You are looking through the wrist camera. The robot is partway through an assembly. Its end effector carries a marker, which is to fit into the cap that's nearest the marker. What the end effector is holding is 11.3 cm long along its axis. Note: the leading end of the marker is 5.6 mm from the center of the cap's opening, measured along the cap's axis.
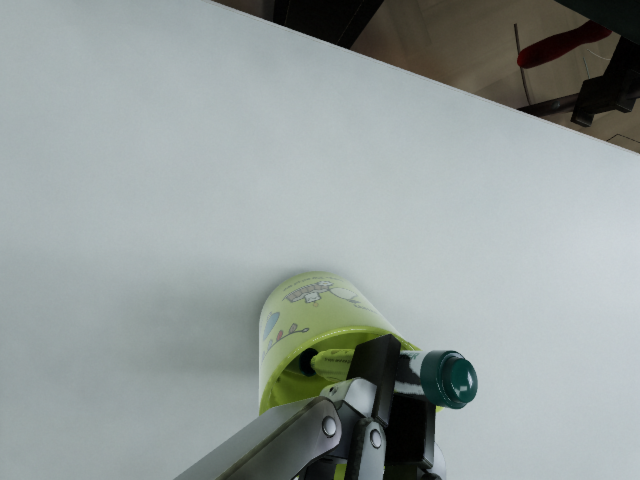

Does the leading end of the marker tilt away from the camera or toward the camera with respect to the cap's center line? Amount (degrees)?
5 deg away

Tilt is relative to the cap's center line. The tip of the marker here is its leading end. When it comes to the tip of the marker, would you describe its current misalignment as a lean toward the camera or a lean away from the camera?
Away
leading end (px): (311, 362)
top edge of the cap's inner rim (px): (311, 349)
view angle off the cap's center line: 34 deg
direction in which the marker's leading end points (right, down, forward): [-0.50, 0.26, 0.82]
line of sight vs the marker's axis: 29 deg
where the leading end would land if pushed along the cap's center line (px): (306, 361)
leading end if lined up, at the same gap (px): (314, 362)
